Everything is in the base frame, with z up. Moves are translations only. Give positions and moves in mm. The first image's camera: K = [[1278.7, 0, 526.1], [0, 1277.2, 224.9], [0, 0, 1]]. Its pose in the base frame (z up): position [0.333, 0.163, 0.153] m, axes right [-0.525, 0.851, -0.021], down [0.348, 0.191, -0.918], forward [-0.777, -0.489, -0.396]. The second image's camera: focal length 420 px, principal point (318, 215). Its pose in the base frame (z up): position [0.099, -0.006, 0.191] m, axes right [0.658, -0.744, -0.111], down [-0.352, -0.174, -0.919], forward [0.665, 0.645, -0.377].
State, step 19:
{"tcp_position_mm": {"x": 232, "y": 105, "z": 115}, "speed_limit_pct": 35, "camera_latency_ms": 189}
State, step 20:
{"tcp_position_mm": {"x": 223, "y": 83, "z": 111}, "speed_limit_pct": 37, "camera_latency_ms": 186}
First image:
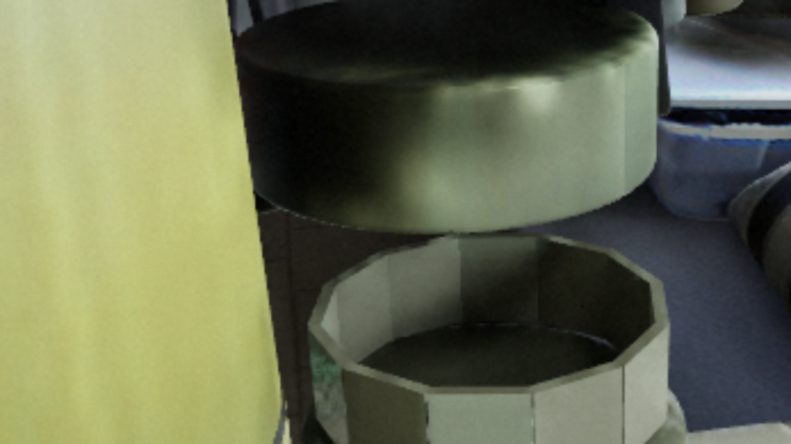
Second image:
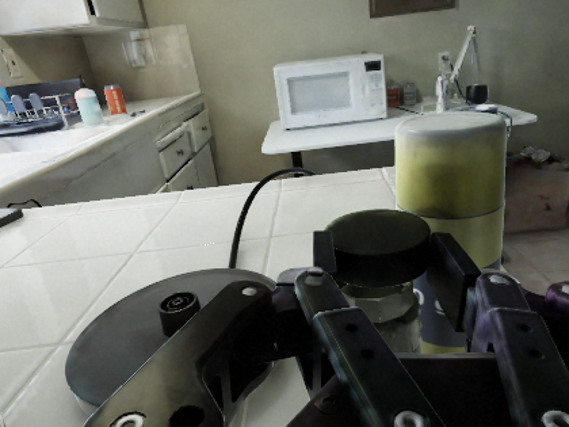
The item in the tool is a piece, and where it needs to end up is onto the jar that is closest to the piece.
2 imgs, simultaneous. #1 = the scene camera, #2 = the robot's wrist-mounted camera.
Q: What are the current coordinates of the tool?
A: {"x": 223, "y": 83, "z": 111}
